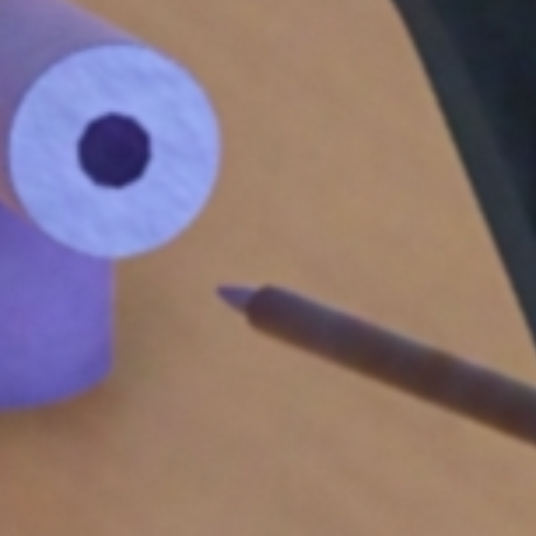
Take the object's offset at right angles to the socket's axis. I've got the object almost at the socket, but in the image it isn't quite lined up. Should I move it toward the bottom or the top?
top
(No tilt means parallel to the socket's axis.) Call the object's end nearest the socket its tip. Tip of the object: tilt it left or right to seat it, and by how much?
Right by 7°
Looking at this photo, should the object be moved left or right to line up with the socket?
It should be moved left.
